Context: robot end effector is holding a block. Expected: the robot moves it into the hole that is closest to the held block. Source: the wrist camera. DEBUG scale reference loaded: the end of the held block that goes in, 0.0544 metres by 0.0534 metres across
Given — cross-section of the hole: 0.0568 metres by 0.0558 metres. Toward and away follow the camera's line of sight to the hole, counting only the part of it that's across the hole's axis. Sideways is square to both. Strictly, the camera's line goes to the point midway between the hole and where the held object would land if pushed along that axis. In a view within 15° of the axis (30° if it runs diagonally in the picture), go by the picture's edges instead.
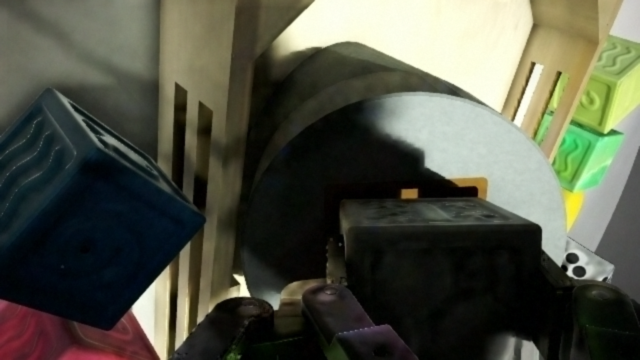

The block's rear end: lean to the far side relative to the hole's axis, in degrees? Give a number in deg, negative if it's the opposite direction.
-15
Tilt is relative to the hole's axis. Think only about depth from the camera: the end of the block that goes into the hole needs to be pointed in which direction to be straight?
Toward the camera
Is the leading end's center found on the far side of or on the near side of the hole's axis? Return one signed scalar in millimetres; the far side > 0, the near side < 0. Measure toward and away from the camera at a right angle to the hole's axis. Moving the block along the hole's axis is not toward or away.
-1
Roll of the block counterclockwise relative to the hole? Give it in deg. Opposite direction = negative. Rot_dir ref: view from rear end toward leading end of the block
-1
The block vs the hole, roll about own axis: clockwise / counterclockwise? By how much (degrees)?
1° clockwise
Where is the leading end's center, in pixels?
(410, 268)
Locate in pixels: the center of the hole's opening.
(404, 254)
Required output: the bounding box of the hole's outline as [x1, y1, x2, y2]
[332, 185, 478, 316]
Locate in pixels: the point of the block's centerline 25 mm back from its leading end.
(423, 290)
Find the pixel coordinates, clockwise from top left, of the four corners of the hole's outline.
(332, 192), (478, 185), (468, 310), (336, 316)
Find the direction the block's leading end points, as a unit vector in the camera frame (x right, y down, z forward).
[0.01, -0.11, 0.99]
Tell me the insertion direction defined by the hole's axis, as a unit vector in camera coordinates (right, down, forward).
[-0.02, -0.36, 0.93]
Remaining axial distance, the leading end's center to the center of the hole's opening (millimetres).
12 mm
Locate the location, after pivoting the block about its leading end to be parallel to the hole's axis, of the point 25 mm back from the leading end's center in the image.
(424, 307)
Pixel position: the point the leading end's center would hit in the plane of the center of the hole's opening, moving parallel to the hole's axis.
(404, 253)
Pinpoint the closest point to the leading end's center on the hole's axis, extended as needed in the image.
(409, 270)
